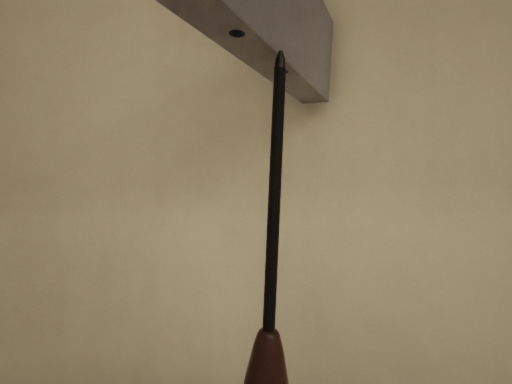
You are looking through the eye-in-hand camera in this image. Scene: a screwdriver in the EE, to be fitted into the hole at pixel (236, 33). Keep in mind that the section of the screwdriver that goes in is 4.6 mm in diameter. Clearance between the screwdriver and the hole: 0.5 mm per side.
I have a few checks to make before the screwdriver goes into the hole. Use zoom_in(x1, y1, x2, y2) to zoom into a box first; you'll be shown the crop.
zoom_in(190, 0, 360, 170)
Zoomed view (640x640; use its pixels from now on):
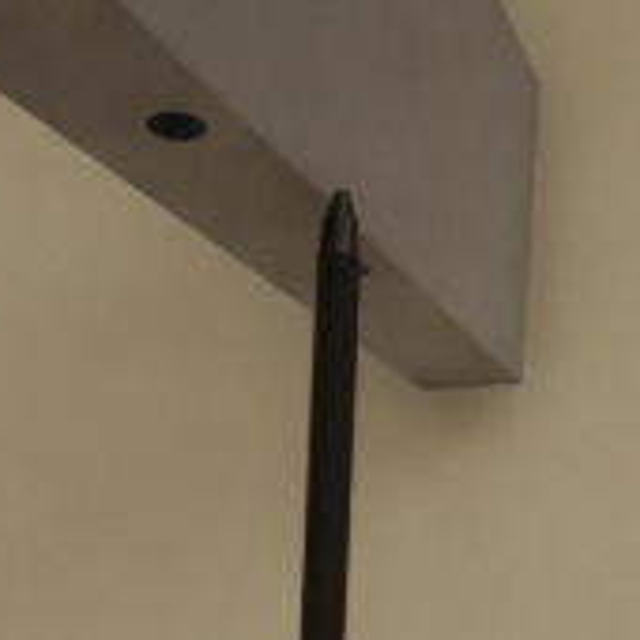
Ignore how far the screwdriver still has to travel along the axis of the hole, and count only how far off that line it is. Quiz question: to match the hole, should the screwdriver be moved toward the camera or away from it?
Toward it
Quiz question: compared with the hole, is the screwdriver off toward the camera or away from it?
Away from it
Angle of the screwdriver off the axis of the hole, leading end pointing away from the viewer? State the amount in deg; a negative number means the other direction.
+5
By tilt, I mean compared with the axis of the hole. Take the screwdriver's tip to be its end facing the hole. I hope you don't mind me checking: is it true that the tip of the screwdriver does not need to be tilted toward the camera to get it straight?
No
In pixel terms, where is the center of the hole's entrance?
[176, 126]
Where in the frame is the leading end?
[341, 192]
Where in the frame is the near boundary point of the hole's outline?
[174, 111]
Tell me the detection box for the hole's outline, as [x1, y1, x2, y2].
[145, 111, 207, 141]
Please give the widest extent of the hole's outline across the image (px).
63
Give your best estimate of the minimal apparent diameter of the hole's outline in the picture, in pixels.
29
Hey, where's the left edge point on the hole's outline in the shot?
[145, 125]
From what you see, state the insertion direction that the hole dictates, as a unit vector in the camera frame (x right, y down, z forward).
[0.05, -1.00, -0.06]
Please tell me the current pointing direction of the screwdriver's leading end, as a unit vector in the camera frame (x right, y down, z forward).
[0.05, -1.00, 0.02]
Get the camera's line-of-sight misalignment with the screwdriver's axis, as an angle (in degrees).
64
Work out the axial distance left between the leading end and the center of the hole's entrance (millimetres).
1
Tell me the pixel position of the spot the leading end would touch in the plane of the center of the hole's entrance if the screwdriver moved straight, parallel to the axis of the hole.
[342, 182]
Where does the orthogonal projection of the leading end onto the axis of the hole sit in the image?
[176, 137]
